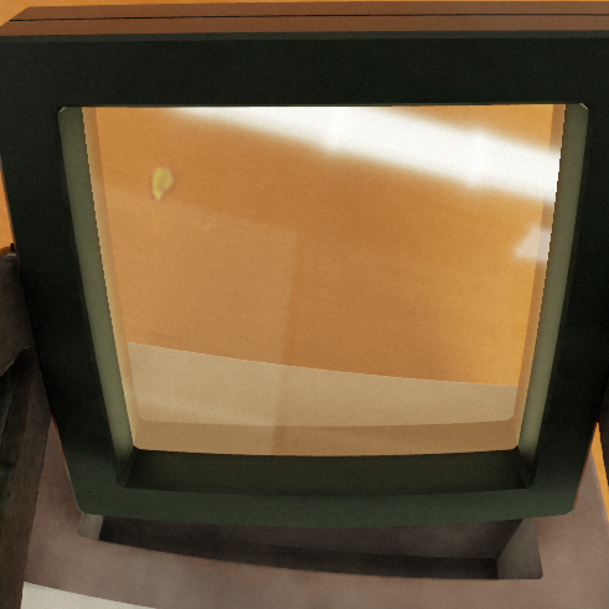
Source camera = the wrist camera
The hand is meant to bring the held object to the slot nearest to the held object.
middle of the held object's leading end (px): (325, 494)
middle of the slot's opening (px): (316, 529)
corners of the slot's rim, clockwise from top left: (97, 457), (531, 501), (543, 579), (75, 535)
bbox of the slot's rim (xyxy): [75, 457, 543, 579]
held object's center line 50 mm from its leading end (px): (323, 188)
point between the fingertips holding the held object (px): (324, 288)
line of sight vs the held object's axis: 42°
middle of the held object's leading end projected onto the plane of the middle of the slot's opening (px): (314, 532)
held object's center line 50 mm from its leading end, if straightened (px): (395, 232)
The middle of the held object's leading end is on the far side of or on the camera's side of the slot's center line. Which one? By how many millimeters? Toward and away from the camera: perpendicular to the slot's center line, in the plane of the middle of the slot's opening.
camera's side, 0.6 mm
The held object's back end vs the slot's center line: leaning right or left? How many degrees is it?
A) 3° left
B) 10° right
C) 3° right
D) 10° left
D
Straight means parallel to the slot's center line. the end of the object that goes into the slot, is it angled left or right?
right
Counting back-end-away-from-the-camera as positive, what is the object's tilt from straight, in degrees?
7 degrees
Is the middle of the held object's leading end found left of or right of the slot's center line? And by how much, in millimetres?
left, 0.2 mm
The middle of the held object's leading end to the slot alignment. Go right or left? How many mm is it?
right, 0.2 mm
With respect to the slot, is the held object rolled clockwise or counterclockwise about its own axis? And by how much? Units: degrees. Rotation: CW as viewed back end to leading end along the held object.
counterclockwise, 1°
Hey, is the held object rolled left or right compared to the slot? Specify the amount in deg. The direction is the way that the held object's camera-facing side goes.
right, 1°
